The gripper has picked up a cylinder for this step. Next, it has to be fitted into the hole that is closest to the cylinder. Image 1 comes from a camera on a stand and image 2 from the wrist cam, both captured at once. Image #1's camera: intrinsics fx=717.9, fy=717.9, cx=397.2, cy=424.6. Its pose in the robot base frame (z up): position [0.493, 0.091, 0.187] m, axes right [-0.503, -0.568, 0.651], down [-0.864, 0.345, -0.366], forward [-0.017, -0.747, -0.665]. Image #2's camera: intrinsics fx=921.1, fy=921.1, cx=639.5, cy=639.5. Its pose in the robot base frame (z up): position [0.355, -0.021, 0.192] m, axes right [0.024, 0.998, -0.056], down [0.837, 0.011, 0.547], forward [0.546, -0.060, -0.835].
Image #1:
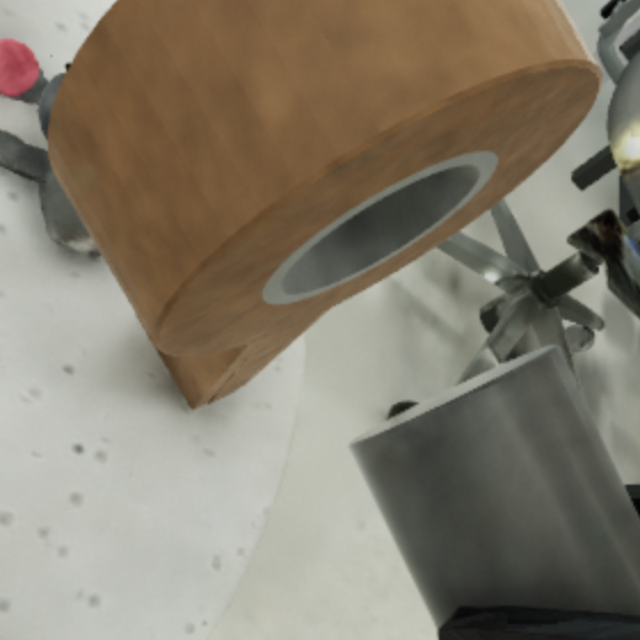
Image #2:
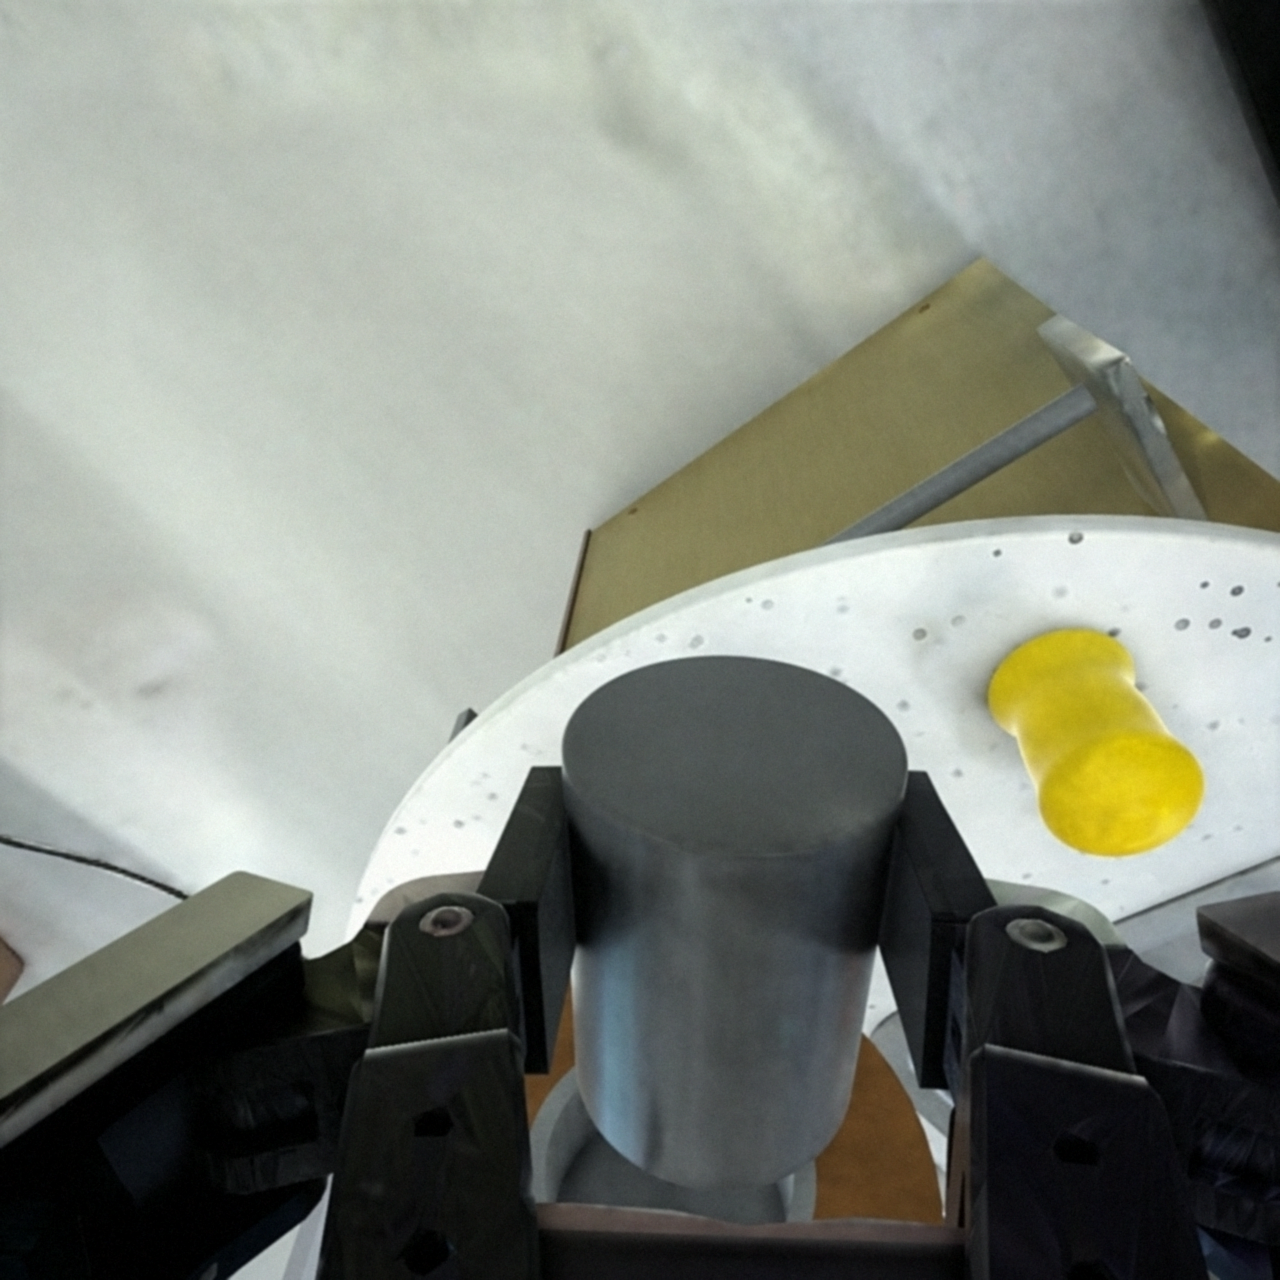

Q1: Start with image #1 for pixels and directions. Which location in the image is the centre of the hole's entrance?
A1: (380, 234)

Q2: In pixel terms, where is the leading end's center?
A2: (450, 393)

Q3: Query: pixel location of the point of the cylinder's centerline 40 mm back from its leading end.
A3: (540, 582)

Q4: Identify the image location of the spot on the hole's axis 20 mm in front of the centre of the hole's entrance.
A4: (432, 323)

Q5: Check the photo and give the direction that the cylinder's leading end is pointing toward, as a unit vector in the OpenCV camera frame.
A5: [-0.44, -0.90, -0.06]

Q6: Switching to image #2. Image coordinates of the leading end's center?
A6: (712, 1057)

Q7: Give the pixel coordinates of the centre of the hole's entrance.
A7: (668, 1162)

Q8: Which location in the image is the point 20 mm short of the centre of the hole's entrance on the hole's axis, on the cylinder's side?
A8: (667, 1099)

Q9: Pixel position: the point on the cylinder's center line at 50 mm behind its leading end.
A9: (726, 808)

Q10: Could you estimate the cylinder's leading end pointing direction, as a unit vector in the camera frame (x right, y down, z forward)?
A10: [0.00, 0.88, 0.48]

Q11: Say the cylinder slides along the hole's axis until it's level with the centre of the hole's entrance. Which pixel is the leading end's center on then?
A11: (708, 1167)

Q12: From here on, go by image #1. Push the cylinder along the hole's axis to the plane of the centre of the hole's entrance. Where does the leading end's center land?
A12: (360, 238)

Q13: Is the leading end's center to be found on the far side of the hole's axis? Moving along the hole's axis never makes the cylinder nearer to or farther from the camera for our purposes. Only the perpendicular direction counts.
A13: no

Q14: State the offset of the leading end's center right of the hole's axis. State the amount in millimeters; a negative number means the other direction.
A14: -3.7

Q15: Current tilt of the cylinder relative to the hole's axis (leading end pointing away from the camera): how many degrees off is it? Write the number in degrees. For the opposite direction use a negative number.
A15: -2

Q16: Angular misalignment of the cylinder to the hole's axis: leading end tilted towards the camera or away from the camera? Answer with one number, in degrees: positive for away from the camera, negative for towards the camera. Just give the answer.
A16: -2

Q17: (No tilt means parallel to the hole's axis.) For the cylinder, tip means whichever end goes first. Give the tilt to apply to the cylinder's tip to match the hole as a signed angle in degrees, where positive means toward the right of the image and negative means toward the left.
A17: -5°

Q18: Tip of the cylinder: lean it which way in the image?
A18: Left

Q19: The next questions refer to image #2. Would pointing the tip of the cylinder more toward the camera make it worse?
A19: Yes
